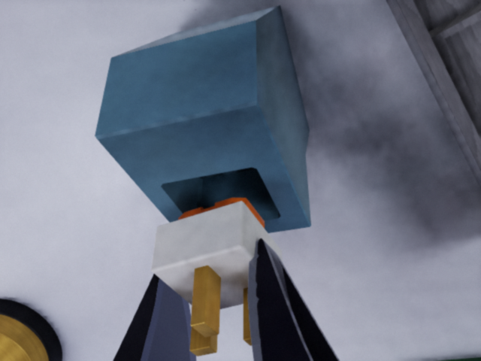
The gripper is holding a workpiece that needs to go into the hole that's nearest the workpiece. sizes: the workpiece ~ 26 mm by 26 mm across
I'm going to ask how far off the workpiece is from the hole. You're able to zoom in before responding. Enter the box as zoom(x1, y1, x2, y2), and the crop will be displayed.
zoom(100, 61, 400, 361)
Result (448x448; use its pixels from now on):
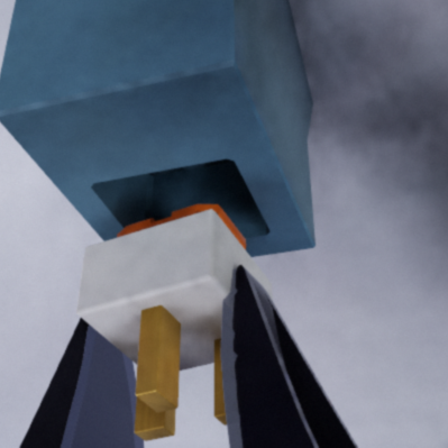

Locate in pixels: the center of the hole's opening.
(184, 210)

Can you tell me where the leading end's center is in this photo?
(181, 236)

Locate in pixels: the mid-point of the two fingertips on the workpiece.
(179, 299)

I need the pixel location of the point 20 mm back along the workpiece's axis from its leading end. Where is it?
(178, 329)

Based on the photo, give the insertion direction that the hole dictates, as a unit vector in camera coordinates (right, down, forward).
[0.01, -0.83, 0.56]

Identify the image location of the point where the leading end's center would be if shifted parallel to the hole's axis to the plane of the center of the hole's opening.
(182, 219)

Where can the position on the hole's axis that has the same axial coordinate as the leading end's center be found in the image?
(184, 226)

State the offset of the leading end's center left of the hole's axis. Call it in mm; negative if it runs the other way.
0.4

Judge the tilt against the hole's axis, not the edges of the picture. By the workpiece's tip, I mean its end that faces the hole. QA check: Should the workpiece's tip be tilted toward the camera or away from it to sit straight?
The tip should be tilted 6° toward the camera.

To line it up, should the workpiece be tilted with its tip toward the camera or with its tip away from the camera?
Tilt it 6° with its tip toward the camera.

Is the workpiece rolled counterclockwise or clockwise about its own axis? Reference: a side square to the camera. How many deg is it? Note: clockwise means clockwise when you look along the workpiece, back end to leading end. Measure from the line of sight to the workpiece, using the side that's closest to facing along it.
counterclockwise, 29 degrees

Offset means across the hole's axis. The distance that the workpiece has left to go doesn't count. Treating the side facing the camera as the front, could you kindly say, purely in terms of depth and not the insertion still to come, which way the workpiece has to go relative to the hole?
Toward the front

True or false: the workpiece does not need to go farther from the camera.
True

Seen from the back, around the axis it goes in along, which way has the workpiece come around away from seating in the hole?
Counterclockwise

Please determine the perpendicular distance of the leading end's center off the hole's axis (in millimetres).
3.4 mm
